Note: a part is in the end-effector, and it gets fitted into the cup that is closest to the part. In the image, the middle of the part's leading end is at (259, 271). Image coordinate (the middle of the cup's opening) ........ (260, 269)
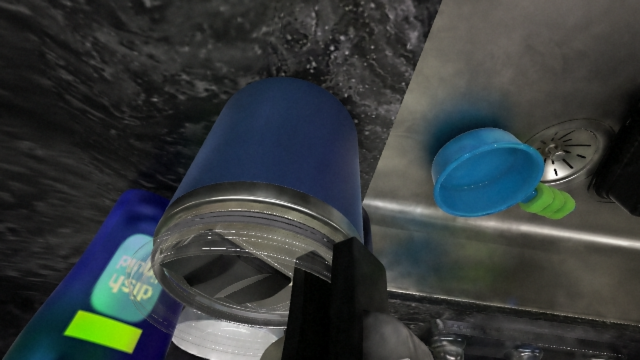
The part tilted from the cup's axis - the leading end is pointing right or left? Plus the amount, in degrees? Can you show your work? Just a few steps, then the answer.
Leading end at (259, 271)
10 mm back along its center line: (254, 294)
If it were straight, that would be at (254, 294)
The difference has a component of 0.1 px right
At about 2.58 px/mm, that's 0.1 / 2.58 = 0.0 mm
Its tail end leans asin(0.0 / 10) = 0° that way
Answer: 0°
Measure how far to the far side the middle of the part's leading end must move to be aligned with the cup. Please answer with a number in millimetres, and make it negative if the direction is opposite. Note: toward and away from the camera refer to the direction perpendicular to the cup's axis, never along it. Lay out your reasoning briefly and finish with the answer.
Leading end at (259, 271), cup at (260, 269)
Gap along the axis ≈ 2.8 mm
Pushed straight in, it lands at (260, 265)
Its miss has a component of 4.5 px to the near side
Scale that way ≈ 1.25 px/mm
Offset = 4.5 / 1.25 = 3.6 mm
Answer: 3.6
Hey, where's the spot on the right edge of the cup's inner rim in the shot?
(353, 286)
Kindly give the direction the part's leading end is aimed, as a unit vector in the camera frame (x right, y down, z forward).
[0.05, -0.67, 0.74]
